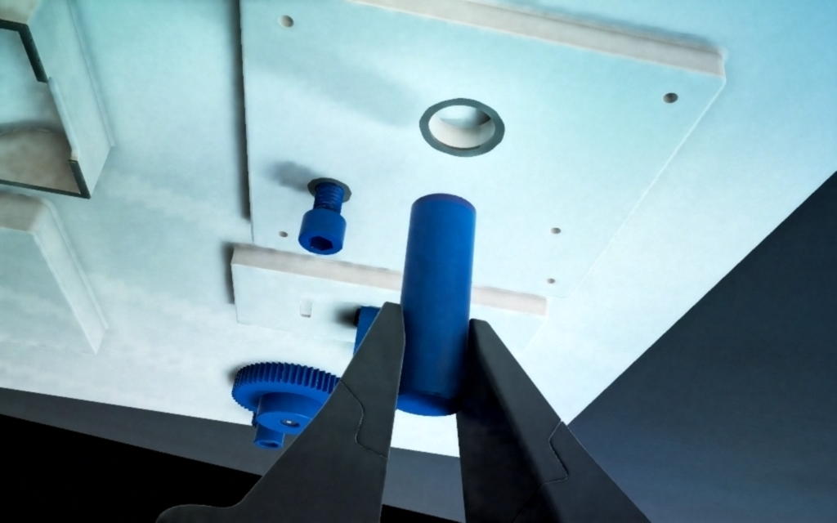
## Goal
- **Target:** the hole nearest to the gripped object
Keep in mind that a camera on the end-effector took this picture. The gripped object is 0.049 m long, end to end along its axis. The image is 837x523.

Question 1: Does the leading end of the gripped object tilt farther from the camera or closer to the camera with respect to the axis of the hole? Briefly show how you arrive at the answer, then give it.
If it were straight, the gripped object would be seen about 55° from end-on
It's seen about 57° from end-on
Its tail end leans 57 - 55 = 2° farther from the camera, so its leading end points closer to the camera
Final answer: closer

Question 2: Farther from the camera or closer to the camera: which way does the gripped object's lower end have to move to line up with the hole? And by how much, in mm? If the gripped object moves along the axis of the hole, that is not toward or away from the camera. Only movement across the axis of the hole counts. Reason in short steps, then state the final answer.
Leading end at (443, 210), hole at (461, 128)
Gap along the axis ≈ 23.6 mm
Pushed straight in, it lands at (451, 136)
Its miss has a component of 8.6 px farther from the camera
Scale that way ≈ 2.58 px/mm
Offset = 8.6 / 2.58 = 3.3 mm
Final answer: 3.3 mm closer

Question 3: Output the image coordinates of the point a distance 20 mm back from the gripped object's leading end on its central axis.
(436, 283)

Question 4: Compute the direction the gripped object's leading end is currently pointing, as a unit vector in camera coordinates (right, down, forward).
[0.10, -0.87, 0.48]
